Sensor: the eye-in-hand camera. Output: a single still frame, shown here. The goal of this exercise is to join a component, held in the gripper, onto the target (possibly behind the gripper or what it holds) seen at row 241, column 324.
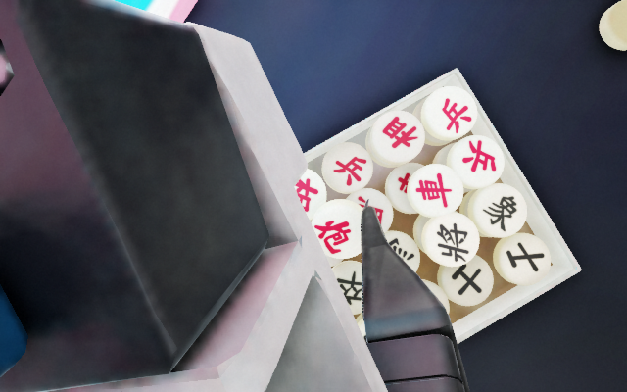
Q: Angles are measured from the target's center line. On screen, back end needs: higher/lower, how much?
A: Higher, 25°
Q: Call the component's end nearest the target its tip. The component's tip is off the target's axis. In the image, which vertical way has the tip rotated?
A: Up
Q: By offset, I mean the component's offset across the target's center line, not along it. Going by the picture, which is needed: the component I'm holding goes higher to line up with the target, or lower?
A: lower
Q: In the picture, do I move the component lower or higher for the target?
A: Move it lower in the picture.
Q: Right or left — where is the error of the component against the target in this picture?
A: Right
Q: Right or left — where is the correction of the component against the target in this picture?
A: Left
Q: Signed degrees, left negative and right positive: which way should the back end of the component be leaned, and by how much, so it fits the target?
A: +9°
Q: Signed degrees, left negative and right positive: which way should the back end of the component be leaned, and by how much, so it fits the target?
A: +9°
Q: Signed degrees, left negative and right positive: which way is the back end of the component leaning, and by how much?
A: -9°
